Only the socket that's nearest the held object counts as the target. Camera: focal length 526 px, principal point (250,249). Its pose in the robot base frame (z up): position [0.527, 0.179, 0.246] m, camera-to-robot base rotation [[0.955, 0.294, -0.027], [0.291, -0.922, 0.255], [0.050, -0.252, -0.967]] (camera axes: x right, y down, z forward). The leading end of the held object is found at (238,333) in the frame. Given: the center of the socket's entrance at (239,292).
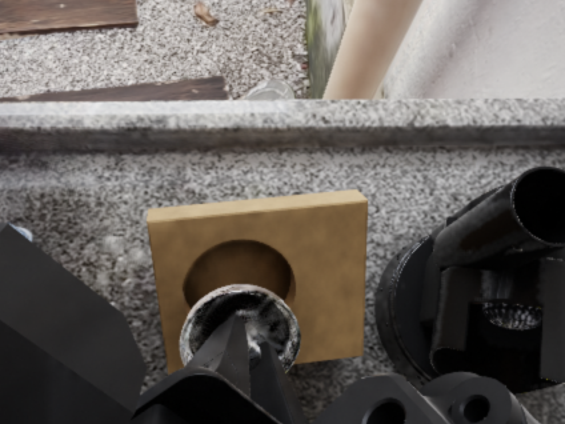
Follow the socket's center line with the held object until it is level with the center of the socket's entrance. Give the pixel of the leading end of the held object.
(233,308)
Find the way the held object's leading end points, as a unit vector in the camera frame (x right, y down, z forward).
[-0.13, -0.39, 0.91]
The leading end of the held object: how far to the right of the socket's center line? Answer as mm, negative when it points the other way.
-4
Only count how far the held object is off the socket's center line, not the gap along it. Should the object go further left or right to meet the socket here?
right
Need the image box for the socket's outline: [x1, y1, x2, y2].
[182, 239, 295, 341]
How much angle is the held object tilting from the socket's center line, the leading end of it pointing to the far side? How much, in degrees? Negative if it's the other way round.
-1
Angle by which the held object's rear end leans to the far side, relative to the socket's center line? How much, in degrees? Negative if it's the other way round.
1
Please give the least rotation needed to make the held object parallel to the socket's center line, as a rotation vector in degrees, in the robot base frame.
[-1, 0, 0]
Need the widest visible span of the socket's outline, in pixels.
114
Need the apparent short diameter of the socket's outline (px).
101
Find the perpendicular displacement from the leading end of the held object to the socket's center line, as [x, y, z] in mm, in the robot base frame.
[0.5, 6.4, 4.3]
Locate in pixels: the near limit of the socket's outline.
(228,240)
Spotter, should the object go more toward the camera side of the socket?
Yes
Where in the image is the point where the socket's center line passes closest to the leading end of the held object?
(245,315)
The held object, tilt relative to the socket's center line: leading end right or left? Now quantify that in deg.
0°
